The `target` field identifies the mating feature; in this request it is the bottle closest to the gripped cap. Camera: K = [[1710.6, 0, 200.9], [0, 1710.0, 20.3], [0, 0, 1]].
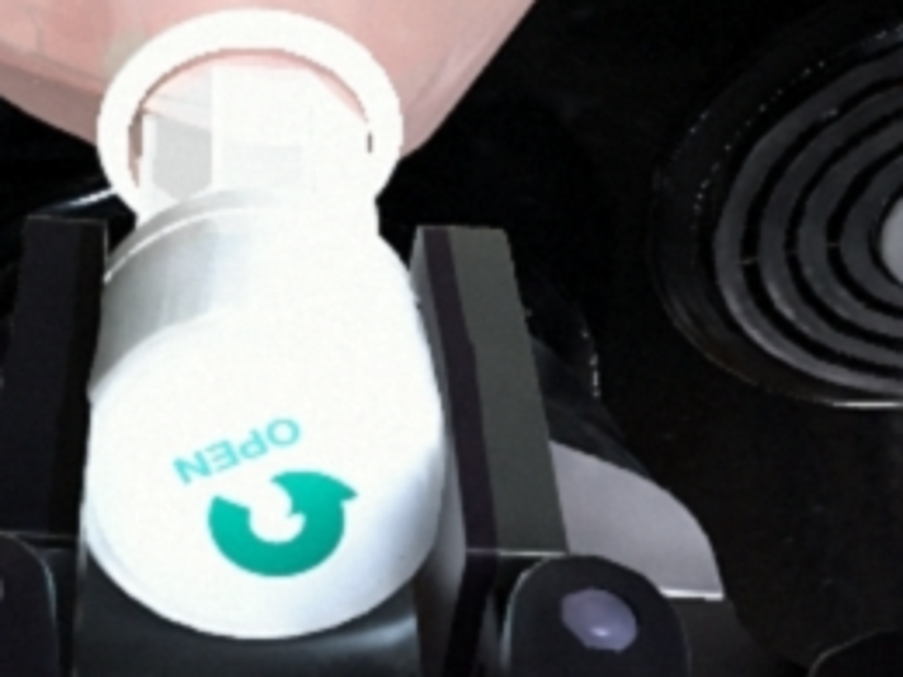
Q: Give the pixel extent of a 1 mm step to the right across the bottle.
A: 10.2

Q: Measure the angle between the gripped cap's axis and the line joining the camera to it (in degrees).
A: 30

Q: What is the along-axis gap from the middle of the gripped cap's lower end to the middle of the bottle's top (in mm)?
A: 13.9

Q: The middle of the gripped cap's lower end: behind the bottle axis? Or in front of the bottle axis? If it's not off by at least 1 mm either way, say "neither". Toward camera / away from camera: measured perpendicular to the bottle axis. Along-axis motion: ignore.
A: In front

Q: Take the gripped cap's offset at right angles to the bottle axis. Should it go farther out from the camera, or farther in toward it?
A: Farther out from the camera, 5.4 mm.

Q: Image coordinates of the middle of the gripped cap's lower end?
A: [254, 344]

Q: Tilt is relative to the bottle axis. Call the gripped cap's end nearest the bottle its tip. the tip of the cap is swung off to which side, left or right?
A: left

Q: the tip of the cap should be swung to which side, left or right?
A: right

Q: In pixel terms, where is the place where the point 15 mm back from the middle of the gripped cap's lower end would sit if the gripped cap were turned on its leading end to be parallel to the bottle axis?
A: [256, 481]

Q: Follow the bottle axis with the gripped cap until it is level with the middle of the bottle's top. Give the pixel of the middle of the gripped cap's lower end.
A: [252, 234]

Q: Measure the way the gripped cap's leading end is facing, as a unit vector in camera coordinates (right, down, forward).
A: [-0.01, -0.33, 0.94]

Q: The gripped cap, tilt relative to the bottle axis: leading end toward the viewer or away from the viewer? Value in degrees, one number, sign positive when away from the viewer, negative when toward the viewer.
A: 18
